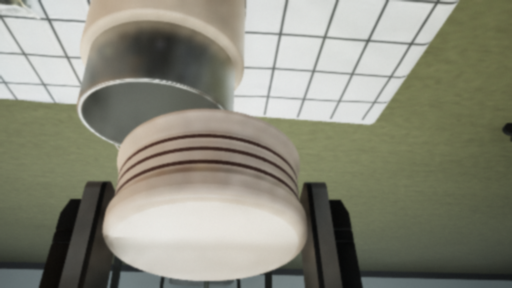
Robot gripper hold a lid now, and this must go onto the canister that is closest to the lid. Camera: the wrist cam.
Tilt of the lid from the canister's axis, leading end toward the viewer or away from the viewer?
away
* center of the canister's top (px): (157, 123)
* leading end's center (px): (210, 168)
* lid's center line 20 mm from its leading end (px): (208, 217)
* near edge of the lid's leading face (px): (222, 108)
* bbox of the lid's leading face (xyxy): [118, 107, 299, 211]
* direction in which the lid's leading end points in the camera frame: [-0.03, -0.79, 0.61]
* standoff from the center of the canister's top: 0.0168 m
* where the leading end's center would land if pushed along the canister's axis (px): (213, 127)
